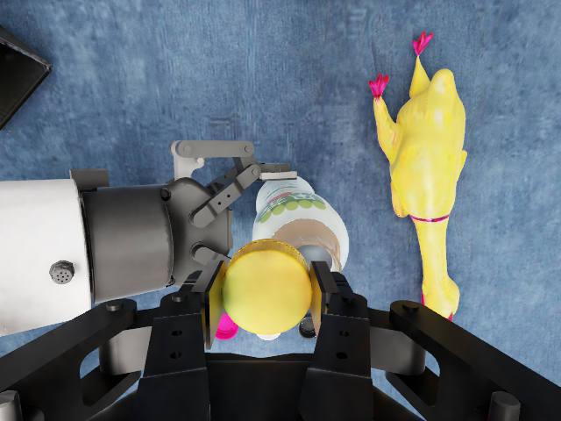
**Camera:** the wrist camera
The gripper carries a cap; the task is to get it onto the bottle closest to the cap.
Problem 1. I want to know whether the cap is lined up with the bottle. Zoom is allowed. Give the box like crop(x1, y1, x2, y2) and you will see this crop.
crop(140, 110, 420, 390)
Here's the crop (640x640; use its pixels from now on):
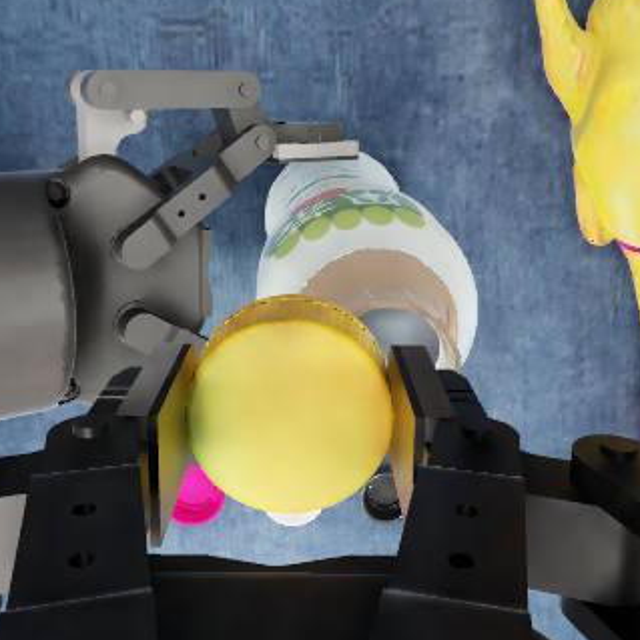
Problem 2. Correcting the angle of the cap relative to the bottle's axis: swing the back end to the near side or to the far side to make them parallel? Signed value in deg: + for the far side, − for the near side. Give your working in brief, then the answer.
Leading end at x=292, y=385
10 mm back along its center line: x=290, y=405
If it were straight, that would be at x=293, y=406
The difference has a component of 1.0 px to the near side
At about 4.88 px/mm, that's 1.0 / 4.88 = 0.2 mm
Its back end leans asin(0.2 / 10) = 1° that way, so its leading end points to the far side
Answer: +1
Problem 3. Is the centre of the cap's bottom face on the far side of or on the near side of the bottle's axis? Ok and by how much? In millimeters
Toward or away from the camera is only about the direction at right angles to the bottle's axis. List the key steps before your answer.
Leading end at x=292, y=385, bottle at x=388, y=372
Gap along the axis ≈ 15.2 mm
Pushed straight on, it lands at x=290, y=359
Its miss has a component of 36.3 px to the near side
Scale that way ≈ 4.2 px/mm
Offset = 36.3 / 4.2 = 8.6 mm
Answer: 8.6 mm to the near side
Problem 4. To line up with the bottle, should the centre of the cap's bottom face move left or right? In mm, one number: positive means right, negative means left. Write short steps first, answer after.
Leading end at x=292, y=385, bottle at x=388, y=372
Gap along the axis ≈ 15.2 mm
Pushed straight on, it lands at x=290, y=359
Its miss has a component of 92.6 px left
Scale that way ≈ 4.46 px/mm
Offset = 92.6 / 4.46 = 20.8 mm
Answer: +20.8
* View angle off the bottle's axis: 23°
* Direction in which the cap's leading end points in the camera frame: [-0.01, -0.18, 0.98]
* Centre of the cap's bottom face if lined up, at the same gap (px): x=399, y=399
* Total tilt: 3°
